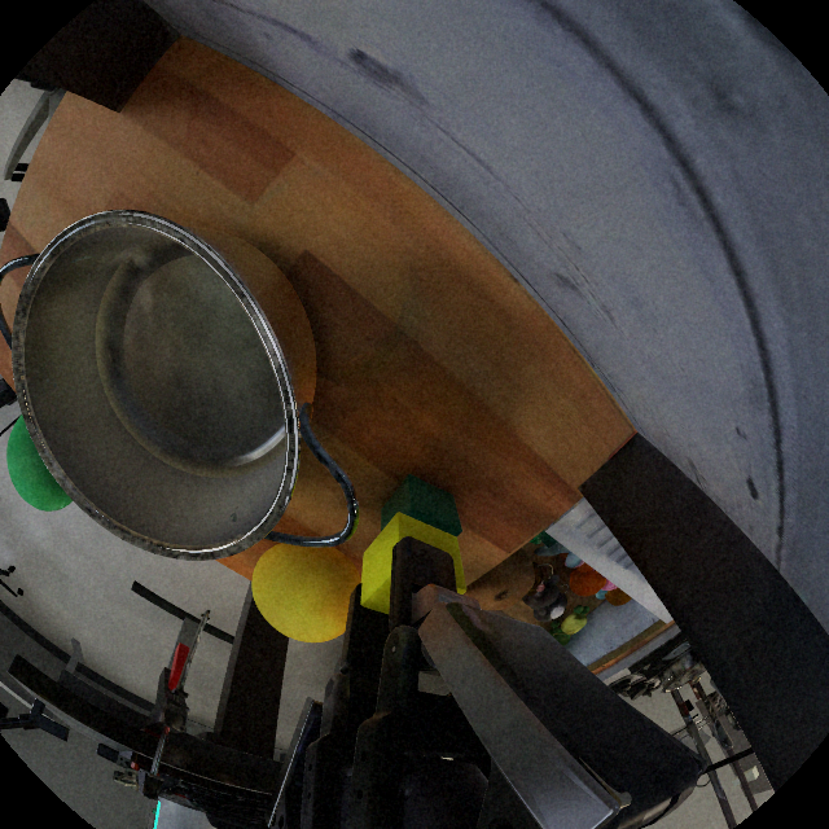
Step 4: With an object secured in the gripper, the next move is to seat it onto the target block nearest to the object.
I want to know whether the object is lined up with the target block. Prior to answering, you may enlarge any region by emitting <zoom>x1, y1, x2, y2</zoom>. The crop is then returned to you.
<zoom>280, 360, 510, 590</zoom>
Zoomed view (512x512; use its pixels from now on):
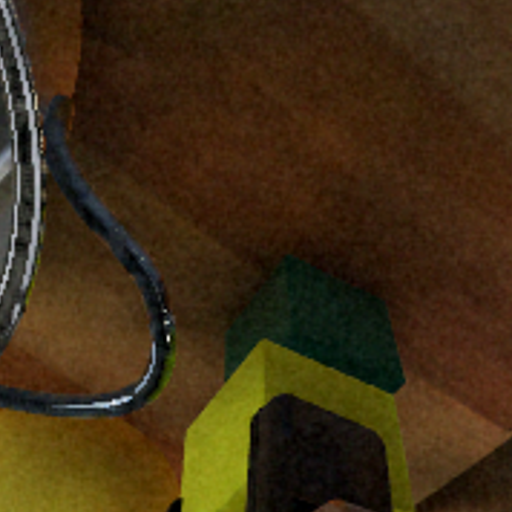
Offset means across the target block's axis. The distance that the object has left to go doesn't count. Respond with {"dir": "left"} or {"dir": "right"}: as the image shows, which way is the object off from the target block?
{"dir": "left"}
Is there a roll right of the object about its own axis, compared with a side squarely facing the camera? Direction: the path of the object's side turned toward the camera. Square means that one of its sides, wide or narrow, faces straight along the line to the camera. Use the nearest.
yes
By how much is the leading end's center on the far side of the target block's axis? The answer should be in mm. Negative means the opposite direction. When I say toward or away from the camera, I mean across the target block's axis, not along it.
-14.3
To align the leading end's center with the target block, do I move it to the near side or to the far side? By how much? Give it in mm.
far side, 14.3 mm
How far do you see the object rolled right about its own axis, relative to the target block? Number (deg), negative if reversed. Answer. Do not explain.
0
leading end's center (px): (288, 413)
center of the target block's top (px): (314, 402)
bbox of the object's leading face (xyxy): [184, 334, 395, 478]
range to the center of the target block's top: 17.6 cm
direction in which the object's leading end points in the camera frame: [-0.04, -0.43, 0.90]
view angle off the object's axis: 46 deg
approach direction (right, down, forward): [-0.07, -0.43, 0.90]
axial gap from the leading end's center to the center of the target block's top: 16.0 mm
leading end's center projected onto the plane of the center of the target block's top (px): (283, 357)
